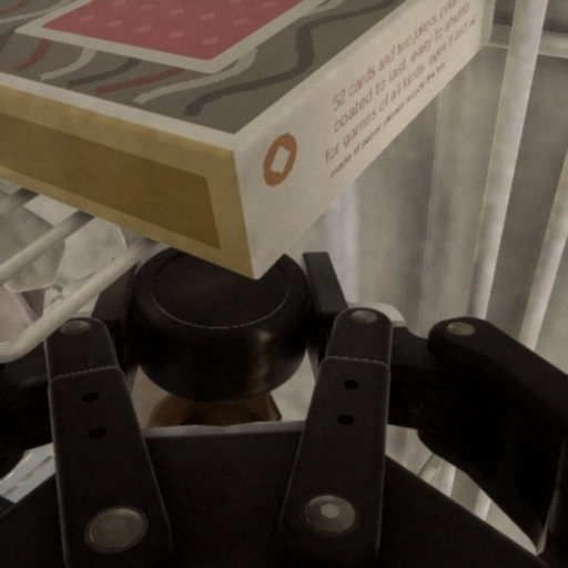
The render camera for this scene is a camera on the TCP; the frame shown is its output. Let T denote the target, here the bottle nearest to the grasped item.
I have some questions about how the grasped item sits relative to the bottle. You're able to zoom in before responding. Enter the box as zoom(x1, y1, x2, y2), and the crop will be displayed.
zoom(90, 210, 410, 530)
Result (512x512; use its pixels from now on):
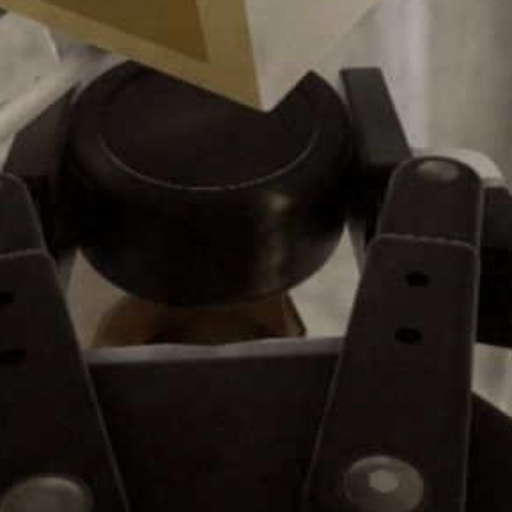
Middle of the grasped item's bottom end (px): (210, 209)
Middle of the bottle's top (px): (196, 345)
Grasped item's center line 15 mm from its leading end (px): (208, 135)
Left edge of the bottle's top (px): (86, 374)
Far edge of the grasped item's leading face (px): (188, 130)
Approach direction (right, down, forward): [0.08, 0.74, 0.67]
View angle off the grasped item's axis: 49.1°
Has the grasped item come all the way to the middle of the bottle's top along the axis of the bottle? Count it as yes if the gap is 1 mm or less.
No
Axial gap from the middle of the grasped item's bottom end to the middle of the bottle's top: 26.1 mm
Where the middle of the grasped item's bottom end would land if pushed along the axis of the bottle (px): (231, 307)
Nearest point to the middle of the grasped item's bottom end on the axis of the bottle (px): (171, 247)
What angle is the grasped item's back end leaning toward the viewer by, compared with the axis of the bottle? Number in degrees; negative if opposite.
-4.5
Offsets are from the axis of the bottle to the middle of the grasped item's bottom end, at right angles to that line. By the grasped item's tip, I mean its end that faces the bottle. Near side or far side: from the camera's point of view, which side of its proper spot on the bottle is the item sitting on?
Far side
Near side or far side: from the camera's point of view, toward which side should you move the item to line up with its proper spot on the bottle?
Near side
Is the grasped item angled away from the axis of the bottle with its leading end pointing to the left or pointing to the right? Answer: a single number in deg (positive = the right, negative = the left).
-7.8
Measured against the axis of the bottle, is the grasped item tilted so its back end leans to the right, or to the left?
Right
